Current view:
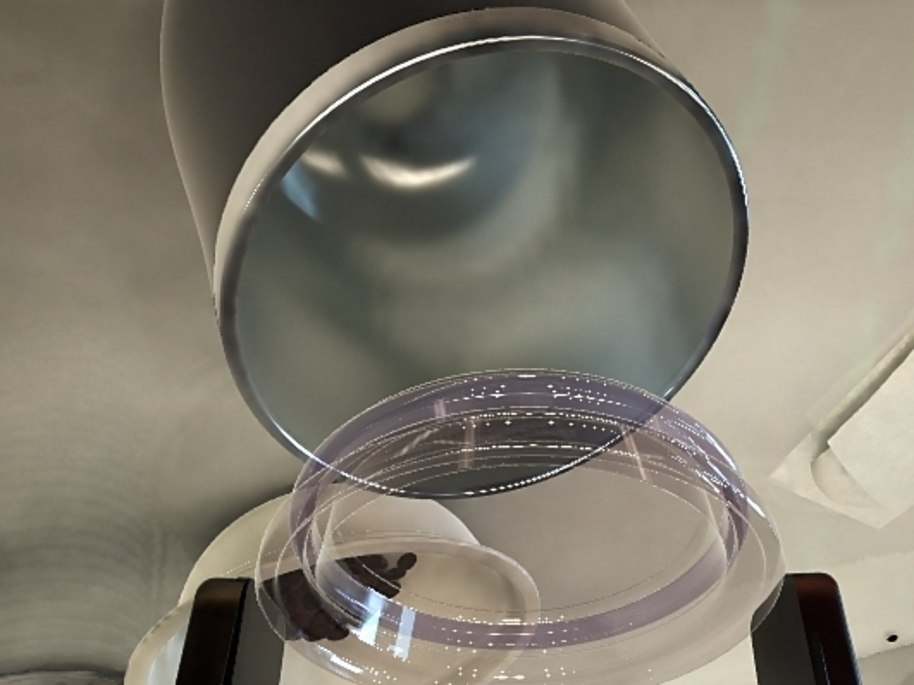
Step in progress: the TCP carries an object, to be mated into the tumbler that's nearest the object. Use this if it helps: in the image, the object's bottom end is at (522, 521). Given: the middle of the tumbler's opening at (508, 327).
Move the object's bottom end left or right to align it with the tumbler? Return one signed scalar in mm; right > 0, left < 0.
10.0
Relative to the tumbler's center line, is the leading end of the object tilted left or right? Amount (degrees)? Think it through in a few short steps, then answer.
Leading end at (522, 521)
10 mm back along its center line: (523, 572)
If it were straight, that would be at (541, 569)
The difference has a component of 17.3 px left
At about 6.32 px/mm, that's 17.3 / 6.32 = 2.7 mm
Its tail end leans asin(2.7 / 10) = 16° that way, so its leading end points right
So: Right, 16°
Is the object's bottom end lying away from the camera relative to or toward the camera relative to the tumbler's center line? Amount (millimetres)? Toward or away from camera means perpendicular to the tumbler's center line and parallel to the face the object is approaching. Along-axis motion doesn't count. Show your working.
Leading end at (522, 521), tumbler at (508, 327)
Gap along the axis ≈ 14.9 mm
Pushed straight in, it lands at (496, 456)
Its miss has a component of 113.5 px away from the camera
Scale that way ≈ 4.28 px/mm
Offset = 113.5 / 4.28 = 26.5 mm
So: Away, 26.5 mm
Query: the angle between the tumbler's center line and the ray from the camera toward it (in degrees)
42°
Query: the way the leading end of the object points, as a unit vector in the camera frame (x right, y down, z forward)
[-0.05, -0.80, 0.60]
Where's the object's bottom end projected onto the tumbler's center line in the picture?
(540, 394)
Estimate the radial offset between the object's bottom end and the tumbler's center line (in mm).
28.3 mm
